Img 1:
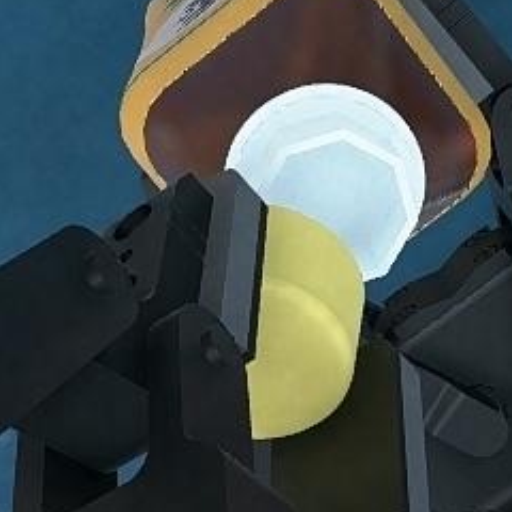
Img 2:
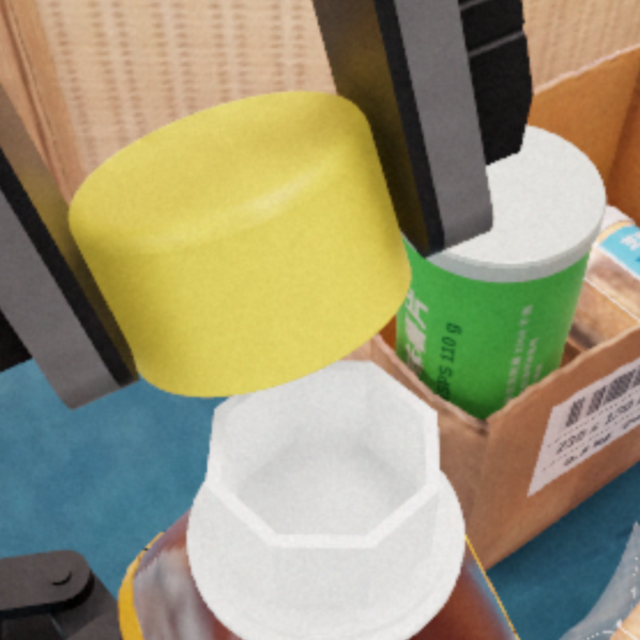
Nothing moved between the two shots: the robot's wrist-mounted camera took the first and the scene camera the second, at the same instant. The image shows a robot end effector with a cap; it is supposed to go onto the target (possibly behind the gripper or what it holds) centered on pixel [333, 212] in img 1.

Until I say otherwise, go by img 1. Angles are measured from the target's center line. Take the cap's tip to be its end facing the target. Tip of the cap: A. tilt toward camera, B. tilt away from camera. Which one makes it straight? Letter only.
B
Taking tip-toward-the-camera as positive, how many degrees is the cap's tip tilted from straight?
18 degrees
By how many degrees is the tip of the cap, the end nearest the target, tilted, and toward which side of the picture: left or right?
14° to the right
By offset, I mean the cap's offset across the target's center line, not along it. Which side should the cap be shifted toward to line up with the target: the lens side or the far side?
the lens side
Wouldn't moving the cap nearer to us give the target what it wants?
Yes
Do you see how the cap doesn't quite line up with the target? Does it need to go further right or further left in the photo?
It needs to go further right.
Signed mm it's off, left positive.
13.2 mm
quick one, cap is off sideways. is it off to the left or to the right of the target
to the left
